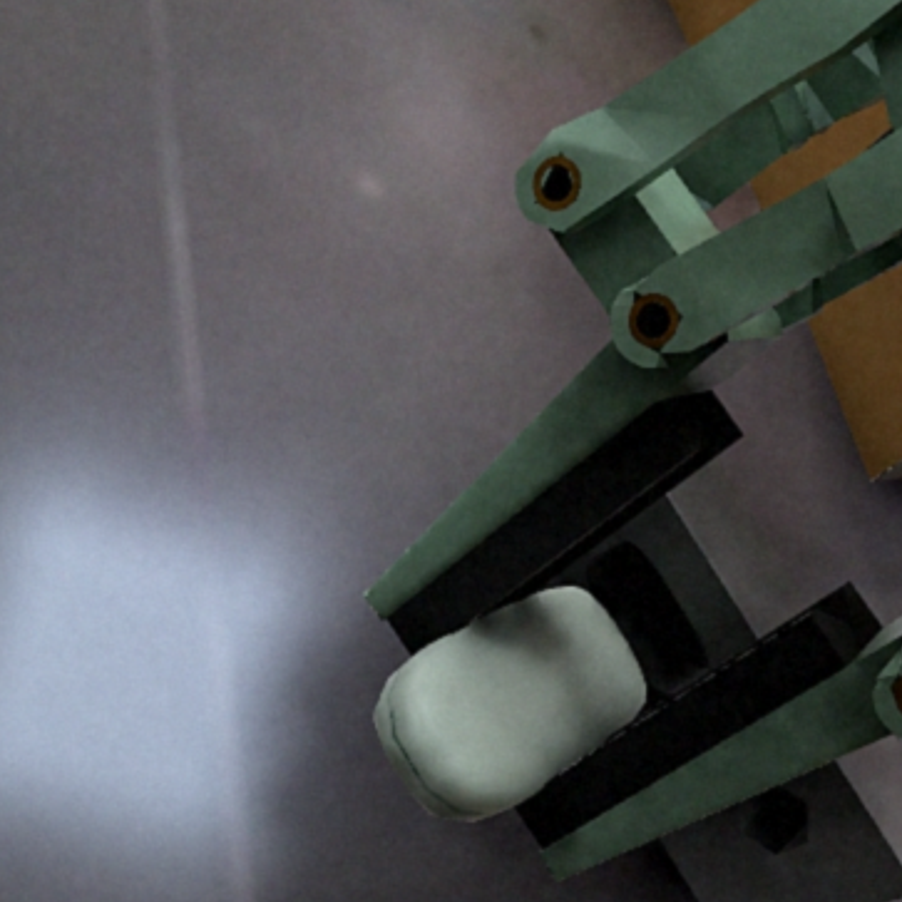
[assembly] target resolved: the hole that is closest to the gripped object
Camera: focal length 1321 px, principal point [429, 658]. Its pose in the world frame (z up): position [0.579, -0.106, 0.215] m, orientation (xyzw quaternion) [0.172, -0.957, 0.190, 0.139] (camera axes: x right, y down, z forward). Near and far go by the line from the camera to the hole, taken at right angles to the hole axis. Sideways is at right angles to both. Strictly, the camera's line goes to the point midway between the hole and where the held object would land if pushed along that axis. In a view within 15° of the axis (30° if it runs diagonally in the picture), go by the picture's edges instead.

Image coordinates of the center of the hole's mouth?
[645, 617]
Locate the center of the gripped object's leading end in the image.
[614, 641]
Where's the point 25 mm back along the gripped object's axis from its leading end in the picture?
[538, 686]
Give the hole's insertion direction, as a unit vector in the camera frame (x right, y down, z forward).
[0.61, -0.33, 0.72]
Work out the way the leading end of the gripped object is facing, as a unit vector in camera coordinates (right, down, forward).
[0.55, -0.27, 0.79]
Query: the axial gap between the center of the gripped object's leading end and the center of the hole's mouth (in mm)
3.4
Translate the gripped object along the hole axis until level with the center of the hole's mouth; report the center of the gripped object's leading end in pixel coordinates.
[625, 634]
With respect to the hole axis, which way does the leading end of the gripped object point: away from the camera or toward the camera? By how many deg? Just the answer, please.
6° away
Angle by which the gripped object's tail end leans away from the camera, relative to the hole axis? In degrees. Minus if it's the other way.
-6
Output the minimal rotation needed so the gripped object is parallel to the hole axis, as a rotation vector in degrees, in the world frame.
[-5, 3, 0]
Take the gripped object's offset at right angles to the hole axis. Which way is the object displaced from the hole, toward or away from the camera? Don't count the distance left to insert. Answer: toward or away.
away
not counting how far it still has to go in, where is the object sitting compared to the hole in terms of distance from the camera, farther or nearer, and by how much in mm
farther, 5.2 mm
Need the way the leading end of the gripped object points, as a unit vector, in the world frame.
[-0.55, -0.71, -0.43]
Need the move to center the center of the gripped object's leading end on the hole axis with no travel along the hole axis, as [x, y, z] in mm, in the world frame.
[-0.8, -1.5, 4.9]
